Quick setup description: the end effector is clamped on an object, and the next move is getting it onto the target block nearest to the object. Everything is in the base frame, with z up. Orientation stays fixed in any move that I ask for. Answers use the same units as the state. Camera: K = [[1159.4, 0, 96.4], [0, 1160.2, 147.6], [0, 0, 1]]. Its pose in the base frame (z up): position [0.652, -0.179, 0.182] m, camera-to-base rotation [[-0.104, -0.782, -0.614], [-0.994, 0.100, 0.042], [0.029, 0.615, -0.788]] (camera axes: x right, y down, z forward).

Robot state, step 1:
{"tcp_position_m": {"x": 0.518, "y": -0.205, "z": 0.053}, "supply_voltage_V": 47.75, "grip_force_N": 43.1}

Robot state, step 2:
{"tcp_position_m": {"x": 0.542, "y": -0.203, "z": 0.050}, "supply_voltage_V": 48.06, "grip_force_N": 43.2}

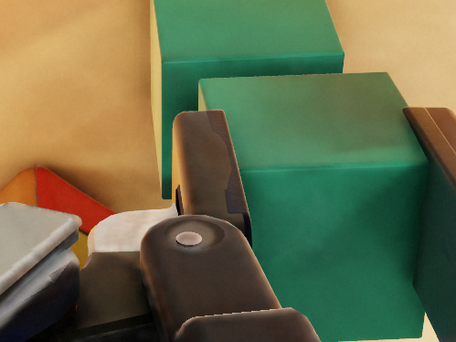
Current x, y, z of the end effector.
{"x": 0.542, "y": -0.203, "z": 0.050}

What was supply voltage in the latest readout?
48.06 V

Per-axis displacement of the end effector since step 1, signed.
{"x": 0.024, "y": 0.002, "z": -0.003}

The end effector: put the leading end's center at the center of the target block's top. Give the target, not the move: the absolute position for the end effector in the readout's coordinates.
{"x": 0.541, "y": -0.198, "z": 0.041}
